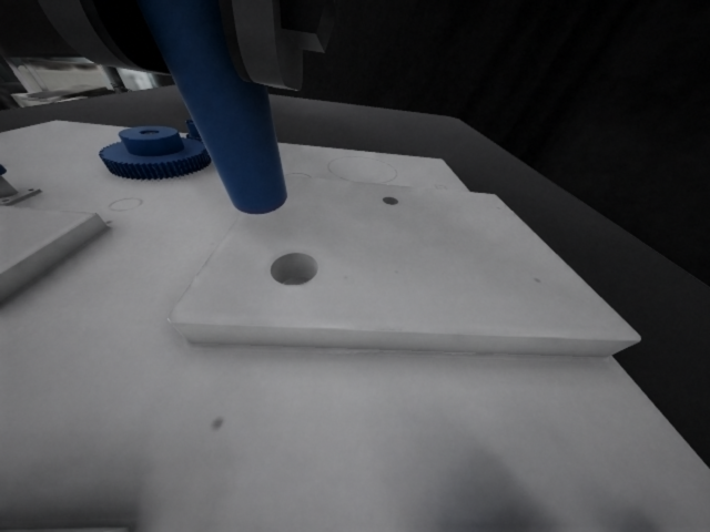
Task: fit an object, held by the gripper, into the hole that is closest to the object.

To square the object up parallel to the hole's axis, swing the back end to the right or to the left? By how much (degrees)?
3.9° right

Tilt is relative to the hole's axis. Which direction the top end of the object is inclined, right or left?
It is inclined to the left.

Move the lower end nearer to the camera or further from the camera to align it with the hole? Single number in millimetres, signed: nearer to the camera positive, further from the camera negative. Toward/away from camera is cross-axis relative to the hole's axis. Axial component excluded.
7.4

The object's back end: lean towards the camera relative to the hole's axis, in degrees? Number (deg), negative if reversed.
12.7

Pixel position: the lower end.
(260, 196)

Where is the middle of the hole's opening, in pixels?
(294, 267)

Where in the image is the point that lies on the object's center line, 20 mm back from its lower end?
(237, 125)

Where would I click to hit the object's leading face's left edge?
(231, 200)

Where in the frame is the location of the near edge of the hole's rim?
(298, 284)

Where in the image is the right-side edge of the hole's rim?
(317, 263)

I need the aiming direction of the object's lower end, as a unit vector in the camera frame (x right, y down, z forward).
[-0.10, 0.54, 0.84]

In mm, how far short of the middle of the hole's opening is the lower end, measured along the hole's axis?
24.8 mm

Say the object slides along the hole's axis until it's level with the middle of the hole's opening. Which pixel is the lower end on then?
(273, 257)
